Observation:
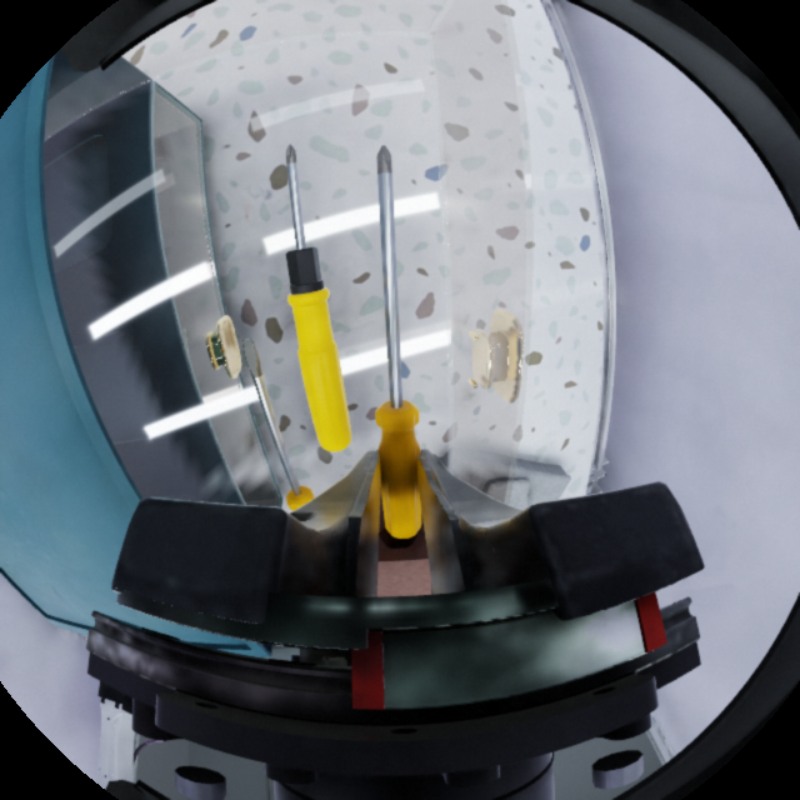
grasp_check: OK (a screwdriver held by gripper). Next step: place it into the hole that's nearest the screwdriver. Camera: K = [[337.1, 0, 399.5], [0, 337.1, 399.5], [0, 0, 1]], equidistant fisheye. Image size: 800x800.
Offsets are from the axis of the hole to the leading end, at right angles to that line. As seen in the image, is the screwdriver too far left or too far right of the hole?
Too far right
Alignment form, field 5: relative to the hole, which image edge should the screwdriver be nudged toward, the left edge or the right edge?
Left edge
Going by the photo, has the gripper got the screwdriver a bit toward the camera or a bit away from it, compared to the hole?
A bit away from the camera, 2.4 mm.
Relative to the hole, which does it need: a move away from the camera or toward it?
toward
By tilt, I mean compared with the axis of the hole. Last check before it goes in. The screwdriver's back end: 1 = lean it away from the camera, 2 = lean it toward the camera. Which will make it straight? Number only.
2
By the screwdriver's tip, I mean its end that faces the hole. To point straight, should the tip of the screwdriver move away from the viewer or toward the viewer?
away
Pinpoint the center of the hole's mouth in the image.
(398, 534)
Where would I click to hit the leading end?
(403, 527)
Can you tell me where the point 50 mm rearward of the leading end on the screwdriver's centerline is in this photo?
(398, 444)
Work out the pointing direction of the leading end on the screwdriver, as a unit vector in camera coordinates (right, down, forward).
[0.04, 0.90, 0.42]
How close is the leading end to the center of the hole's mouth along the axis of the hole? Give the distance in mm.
2.1 mm
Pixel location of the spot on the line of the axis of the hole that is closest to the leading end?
(398, 531)
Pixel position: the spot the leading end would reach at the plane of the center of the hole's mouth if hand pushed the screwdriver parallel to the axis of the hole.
(403, 530)
